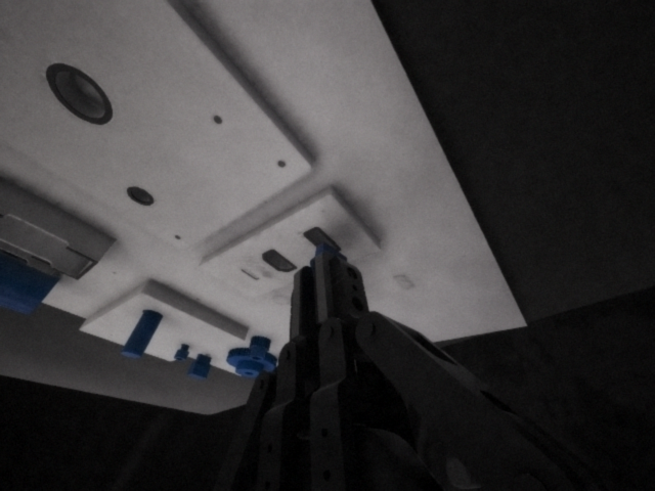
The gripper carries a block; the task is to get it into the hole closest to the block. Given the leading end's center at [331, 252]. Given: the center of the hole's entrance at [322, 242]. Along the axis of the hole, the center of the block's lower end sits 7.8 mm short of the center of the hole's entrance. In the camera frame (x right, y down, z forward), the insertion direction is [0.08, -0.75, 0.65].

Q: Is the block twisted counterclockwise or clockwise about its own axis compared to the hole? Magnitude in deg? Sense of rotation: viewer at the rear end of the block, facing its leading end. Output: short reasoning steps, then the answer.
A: Across its leading end, its midline runs from [319, 244] to [343, 260]
Matched to the hole, that would run from [322, 242] to [341, 262]
So it's rolled about 12° counterclockwise
Final answer: Counterclockwise, 12 degrees
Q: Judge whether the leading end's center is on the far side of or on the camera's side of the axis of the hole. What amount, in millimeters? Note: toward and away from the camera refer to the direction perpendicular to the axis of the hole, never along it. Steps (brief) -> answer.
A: Leading end at [331, 252], hole at [322, 242]
Gap along the axis ≈ 7.8 mm
Pushed straight in, it lands at [332, 242]
Its miss has a component of 0.7 px towards the camera
Scale that way ≈ 1.13 px/mm
Offset = 0.7 / 1.13 = 0.6 mm
Final answer: Camera's side, 0.6 mm
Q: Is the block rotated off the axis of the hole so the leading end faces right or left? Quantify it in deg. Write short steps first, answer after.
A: Leading end at [331, 252]
10 mm back along its center line: [331, 265]
If it were straight, that would be at [330, 266]
The difference has a component of 0.3 px right
At about 1.85 px/mm, that's 0.3 / 1.85 = 0.2 mm
Its rear end leans asin(0.2 / 10) = 1° that way, so its leading end points left
Final answer: Left, 1 degree
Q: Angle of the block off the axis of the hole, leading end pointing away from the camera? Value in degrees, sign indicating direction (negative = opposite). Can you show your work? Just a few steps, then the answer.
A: Leading end at [331, 252]
10 mm back along its center line: [331, 265]
If it were straight, that would be at [330, 266]
The difference has a component of 1.4 px towards the camera
At about 1.11 px/mm, that's 1.4 / 1.11 = 1.3 mm
Its rear end leans asin(1.3 / 10) = 7° that way, so its leading end points away from the camera
Final answer: 7
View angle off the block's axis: 43 degrees
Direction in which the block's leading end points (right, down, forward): [0.06, -0.66, 0.75]
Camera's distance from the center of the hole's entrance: 16.0 cm
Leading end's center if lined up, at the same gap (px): [321, 252]
